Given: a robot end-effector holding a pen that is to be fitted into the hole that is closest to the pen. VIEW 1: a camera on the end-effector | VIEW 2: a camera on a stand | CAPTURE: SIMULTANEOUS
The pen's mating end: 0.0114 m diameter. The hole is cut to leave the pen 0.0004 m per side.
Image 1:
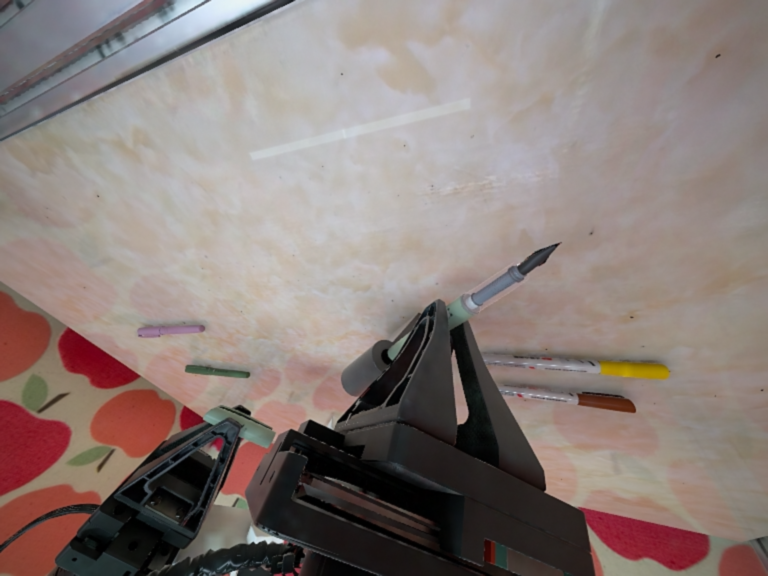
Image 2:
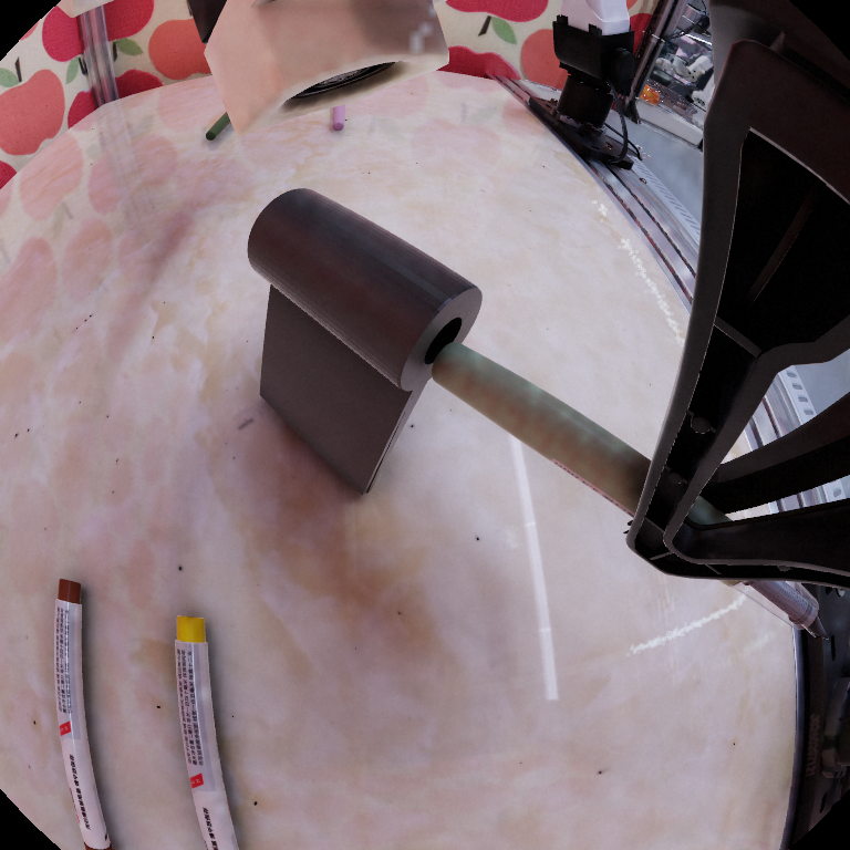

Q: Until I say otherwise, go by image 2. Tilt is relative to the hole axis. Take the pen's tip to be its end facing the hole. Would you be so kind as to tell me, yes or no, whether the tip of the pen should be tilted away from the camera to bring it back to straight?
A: No
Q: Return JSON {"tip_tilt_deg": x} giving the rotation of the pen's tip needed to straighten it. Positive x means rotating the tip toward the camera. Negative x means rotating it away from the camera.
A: {"tip_tilt_deg": 3}
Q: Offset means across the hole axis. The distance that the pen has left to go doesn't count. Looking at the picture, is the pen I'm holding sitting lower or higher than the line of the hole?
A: lower
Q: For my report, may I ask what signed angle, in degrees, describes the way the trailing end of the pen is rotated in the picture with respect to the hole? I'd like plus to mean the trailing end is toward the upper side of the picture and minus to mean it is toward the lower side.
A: +6°
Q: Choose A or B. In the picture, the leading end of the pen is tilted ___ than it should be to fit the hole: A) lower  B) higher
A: A
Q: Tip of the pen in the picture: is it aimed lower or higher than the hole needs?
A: lower
